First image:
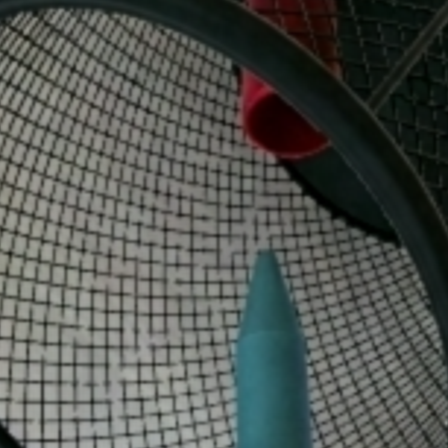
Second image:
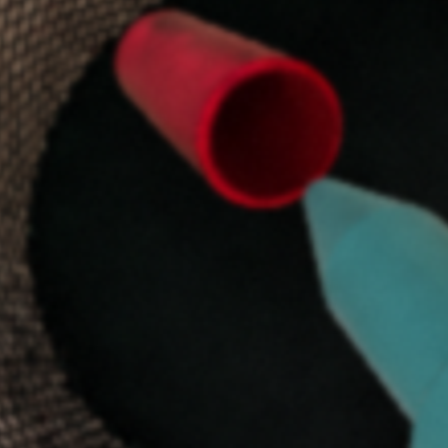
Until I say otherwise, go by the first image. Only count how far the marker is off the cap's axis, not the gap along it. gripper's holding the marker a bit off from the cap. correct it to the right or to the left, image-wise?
to the right
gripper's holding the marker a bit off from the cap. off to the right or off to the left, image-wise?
to the left
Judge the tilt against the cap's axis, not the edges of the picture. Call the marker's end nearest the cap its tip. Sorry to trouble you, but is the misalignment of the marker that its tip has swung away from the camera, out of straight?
No
